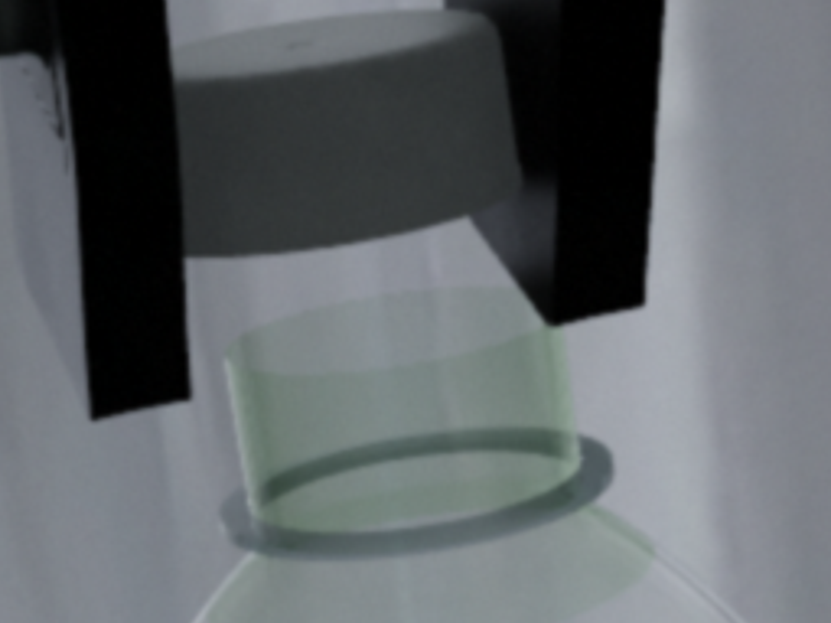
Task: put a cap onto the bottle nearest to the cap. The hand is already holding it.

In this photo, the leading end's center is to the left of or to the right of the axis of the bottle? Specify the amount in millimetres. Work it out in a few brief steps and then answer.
Leading end at (324, 207), bottle at (414, 478)
Gap along the axis ≈ 20.4 mm
Pushed straight on, it lands at (367, 491)
Its miss has a component of 48.1 px to the left
Scale that way ≈ 14.09 px/mm
Offset = 48.1 / 14.09 = 3.4 mm
So: 3.4 mm left
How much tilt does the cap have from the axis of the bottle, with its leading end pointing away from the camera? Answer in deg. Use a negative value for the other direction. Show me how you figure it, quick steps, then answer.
If it were straight, the cap would be seen about 81° from end-on
It's seen about 79° from end-on
Its back end leans 81 - 79 = 2° nearer to the camera, so its leading end points further from the camera
So: 2
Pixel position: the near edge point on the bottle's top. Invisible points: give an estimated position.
(424, 534)
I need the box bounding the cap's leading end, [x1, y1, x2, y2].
[127, 161, 523, 258]
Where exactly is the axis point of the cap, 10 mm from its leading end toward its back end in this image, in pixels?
(302, 61)
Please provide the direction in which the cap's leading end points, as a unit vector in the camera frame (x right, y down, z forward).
[0.14, 0.94, 0.32]
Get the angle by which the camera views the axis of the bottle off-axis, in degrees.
75
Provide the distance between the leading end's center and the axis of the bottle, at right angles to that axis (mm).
3.7
